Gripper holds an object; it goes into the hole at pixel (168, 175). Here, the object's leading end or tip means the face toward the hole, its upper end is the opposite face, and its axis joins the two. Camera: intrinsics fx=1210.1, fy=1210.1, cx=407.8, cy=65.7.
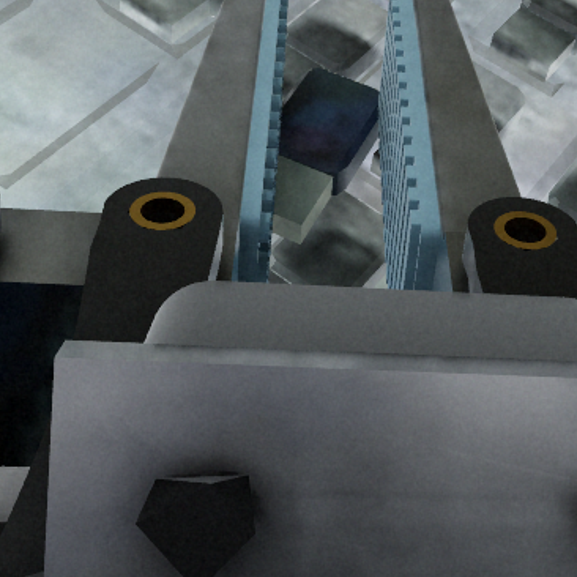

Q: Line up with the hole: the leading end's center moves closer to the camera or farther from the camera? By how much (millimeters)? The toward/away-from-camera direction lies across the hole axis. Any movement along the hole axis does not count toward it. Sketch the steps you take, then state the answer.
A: Leading end at (308, 167), hole at (168, 175)
Gap along the axis ≈ 5.5 mm
Pushed straight in, it lands at (304, 190)
Its miss has a component of 3.2 px closer to the camera
Scale that way ≈ 5.07 px/mm
Offset = 3.2 / 5.07 = 0.6 mm
Final answer: 0.6 mm farther
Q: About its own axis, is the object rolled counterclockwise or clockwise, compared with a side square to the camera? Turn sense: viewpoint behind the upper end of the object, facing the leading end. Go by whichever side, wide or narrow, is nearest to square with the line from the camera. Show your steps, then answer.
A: Across its leading end, its midline runs from (266, 150) to (350, 184)
Square to the camera, that would run from (260, 164) to (355, 170)
So it's rolled about 24° clockwise
Final answer: clockwise
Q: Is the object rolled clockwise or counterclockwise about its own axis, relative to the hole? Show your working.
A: Across its leading end, its midline runs from (266, 150) to (350, 184)
Matched to the hole, that would run from (271, 144) to (346, 190)
So it's rolled about 11° counterclockwise
Final answer: counterclockwise
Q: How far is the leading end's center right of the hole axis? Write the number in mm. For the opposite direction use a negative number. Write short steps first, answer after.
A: Leading end at (308, 167), hole at (168, 175)
Gap along the axis ≈ 5.5 mm
Pushed straight in, it lands at (304, 190)
Its miss has a component of 136.4 px right
Scale that way ≈ 6.54 px/mm
Offset = 136.4 / 6.54 = 20.9 mm
Final answer: 20.9
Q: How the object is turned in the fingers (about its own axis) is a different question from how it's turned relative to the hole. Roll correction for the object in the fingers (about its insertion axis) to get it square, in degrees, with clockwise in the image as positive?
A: -25°
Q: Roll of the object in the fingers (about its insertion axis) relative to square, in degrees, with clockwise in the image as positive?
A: 25°
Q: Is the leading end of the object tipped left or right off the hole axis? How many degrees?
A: 4 degrees right
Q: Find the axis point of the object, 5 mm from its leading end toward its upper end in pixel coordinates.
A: (309, 145)
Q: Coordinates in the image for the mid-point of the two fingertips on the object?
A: (334, 55)
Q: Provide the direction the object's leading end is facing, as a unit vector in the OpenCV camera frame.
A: [-0.10, 0.71, 0.69]
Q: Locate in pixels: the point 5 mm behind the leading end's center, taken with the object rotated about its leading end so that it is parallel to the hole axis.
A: (311, 145)
